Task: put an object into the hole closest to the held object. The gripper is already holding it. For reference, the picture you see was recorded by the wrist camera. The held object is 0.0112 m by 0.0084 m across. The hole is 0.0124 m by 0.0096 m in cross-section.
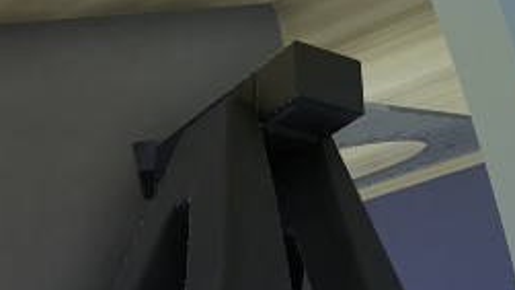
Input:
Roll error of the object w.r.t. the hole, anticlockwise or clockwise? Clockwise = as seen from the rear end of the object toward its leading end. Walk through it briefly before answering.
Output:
Across its leading end, its midline runs from (184, 202) to (184, 153)
Matched to the hole, that would run from (191, 203) to (178, 153)
So it's rolled about 17° clockwise
=> clockwise

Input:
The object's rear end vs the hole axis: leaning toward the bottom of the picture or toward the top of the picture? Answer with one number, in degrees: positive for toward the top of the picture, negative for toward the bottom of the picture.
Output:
8

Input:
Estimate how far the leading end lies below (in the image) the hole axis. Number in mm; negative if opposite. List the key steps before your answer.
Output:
Leading end at (184, 178), hole at (173, 166)
Gap along the axis ≈ 4.3 mm
Pushed straight in, it lands at (176, 184)
Its miss has a component of 18.1 px toward the bottom of the picture
Scale that way ≈ 5.96 px/mm
Offset = 18.1 / 5.96 = 3.0 mm
=> 3.0

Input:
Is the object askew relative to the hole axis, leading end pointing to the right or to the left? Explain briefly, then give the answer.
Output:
Leading end at (184, 178)
30 mm back along its center line: (293, 102)
If it were straight, that would be at (256, 122)
The difference has a component of 39.7 px to the right
At about 6.87 px/mm, that's 39.7 / 6.87 = 5.8 mm
Its rear end leans asin(5.8 / 30) = 11° that way, so its leading end points to the left
=> left

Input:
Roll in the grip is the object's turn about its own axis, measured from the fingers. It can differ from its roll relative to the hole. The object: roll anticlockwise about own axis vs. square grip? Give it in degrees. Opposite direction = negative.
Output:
6
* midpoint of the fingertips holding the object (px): (256, 129)
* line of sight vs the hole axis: 23 degrees
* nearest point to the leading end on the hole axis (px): (181, 159)
